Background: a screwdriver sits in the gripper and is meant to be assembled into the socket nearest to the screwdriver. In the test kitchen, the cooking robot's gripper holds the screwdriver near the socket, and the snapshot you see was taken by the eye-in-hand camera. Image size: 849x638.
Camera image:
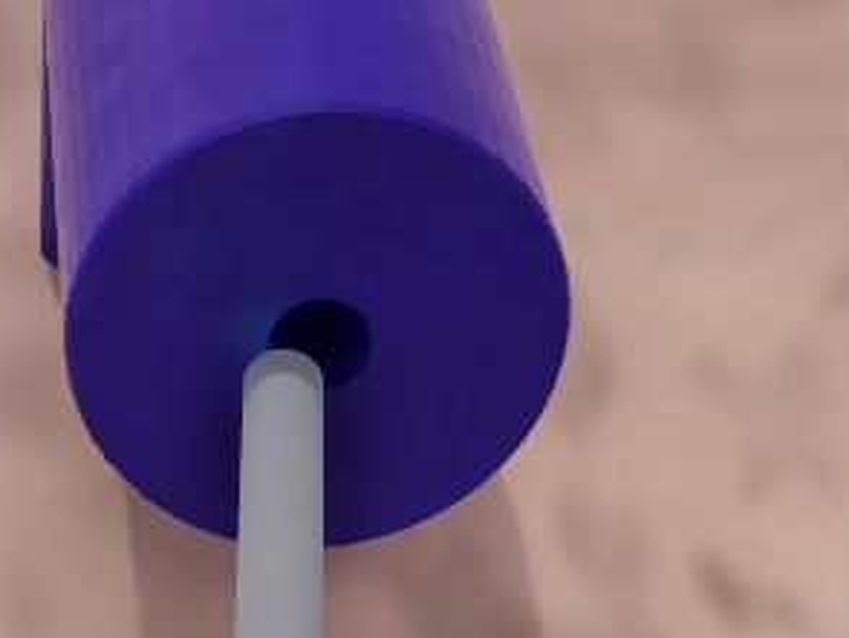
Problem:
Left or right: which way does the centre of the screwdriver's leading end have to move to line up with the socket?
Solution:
right
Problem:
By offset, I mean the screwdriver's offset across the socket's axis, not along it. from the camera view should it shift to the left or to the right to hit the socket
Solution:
to the right
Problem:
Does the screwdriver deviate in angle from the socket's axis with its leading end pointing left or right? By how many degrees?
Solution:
right, 6°
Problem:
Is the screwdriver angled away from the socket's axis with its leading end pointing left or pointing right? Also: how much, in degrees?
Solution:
right, 6°
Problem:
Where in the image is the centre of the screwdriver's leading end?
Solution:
x=283, y=383
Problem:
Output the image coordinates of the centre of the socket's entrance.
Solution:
x=319, y=345
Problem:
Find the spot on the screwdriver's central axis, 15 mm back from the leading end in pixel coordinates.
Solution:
x=280, y=527
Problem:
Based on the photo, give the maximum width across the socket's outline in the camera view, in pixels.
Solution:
106 px
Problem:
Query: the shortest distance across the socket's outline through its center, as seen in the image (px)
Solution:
90 px
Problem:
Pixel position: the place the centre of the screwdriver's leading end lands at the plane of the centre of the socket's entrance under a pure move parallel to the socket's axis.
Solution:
x=279, y=355
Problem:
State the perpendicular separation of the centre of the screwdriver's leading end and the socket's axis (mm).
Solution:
3 mm
